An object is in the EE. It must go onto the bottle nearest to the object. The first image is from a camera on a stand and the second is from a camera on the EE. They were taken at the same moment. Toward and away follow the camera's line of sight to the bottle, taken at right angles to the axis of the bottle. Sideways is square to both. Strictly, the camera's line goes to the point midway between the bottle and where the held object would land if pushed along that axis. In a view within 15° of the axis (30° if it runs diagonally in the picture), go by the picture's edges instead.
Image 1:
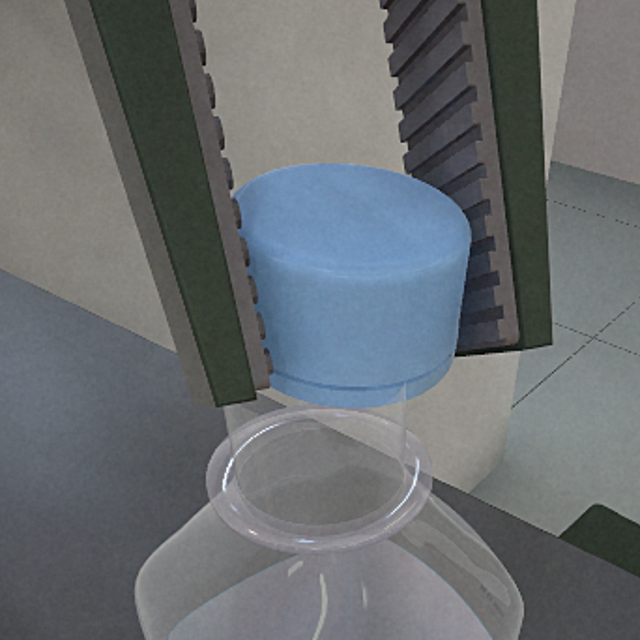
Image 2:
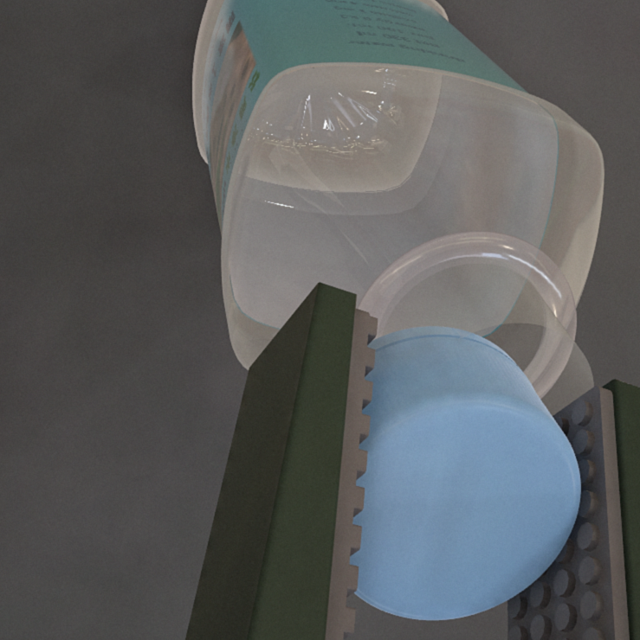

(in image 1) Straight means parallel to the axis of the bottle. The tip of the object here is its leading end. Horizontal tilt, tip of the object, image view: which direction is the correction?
Right
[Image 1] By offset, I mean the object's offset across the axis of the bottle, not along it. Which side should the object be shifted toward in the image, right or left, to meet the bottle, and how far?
Left, 4.7 mm
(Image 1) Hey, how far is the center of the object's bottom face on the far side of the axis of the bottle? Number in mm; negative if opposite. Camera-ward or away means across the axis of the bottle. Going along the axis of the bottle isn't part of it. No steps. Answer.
+10.2
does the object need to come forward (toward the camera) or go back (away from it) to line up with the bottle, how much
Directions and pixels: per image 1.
forward, 10.2 mm
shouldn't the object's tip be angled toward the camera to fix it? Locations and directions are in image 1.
yes
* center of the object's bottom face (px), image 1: (346, 341)
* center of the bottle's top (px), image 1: (321, 466)
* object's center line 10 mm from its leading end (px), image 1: (349, 276)
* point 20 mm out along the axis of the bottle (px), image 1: (312, 346)
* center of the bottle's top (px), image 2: (465, 342)
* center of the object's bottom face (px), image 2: (418, 434)
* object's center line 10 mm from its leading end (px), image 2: (438, 475)
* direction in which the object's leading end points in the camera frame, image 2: [-0.22, -0.38, 0.90]
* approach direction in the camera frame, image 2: [-0.22, -0.46, 0.86]
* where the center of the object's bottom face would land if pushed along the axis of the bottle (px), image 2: (394, 375)
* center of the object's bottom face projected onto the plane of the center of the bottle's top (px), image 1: (349, 425)
